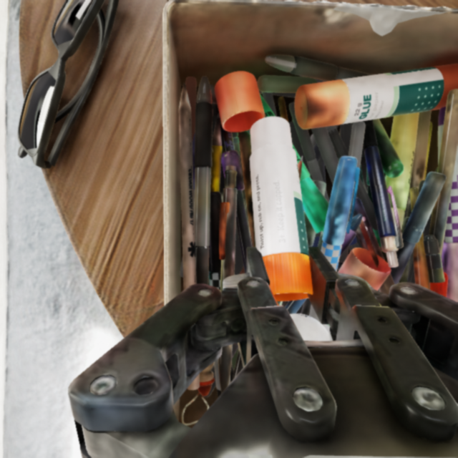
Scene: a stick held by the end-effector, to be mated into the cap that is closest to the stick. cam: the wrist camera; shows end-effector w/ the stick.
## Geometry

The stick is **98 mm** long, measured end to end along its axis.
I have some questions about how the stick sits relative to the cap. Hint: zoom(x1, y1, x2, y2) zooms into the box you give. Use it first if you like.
zoom(210, 70, 410, 270)
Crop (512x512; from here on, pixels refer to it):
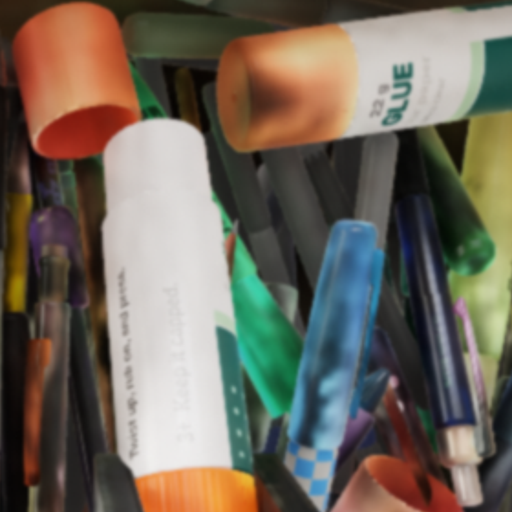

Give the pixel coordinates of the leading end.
[153, 153]

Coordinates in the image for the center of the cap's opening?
[86, 132]

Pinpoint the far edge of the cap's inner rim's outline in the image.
[93, 153]

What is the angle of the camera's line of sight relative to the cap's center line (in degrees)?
64

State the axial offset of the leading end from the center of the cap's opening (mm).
9

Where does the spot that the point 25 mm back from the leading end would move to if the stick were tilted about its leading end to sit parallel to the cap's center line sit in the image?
[178, 255]

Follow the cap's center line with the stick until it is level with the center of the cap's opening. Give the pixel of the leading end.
[145, 119]

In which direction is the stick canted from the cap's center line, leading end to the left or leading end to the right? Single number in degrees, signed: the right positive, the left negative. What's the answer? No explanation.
7

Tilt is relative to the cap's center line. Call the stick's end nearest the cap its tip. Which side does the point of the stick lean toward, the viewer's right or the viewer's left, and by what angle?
The viewer's right, 7°

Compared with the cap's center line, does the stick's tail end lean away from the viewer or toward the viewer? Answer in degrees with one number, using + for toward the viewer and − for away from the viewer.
14

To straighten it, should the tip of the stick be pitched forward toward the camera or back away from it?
The tip should be pitched forward toward the camera.
